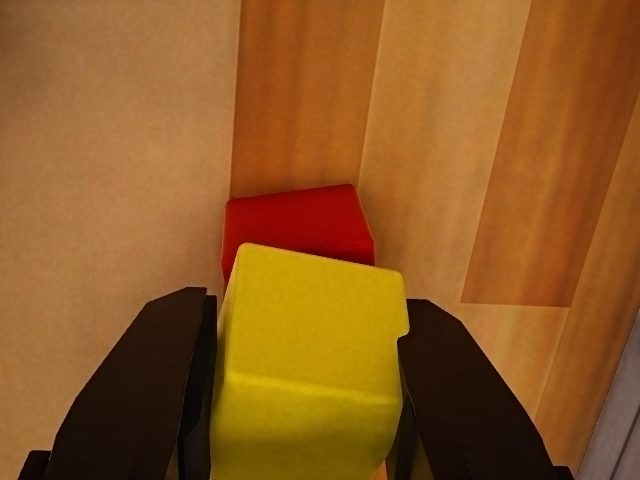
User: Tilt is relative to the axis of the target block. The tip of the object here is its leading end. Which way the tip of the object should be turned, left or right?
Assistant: It should be turned to the left.

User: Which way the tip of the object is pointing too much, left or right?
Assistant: It points too much to the right.

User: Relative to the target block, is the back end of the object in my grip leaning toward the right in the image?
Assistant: No

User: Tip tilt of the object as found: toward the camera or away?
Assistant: As found, the tip is tilted 14.1° toward the camera.

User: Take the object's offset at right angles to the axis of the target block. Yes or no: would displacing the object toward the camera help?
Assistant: No

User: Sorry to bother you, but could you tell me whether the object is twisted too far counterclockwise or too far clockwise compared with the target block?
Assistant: Clockwise

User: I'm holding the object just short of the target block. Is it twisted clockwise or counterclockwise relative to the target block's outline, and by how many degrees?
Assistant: Clockwise, 20.5 degrees.
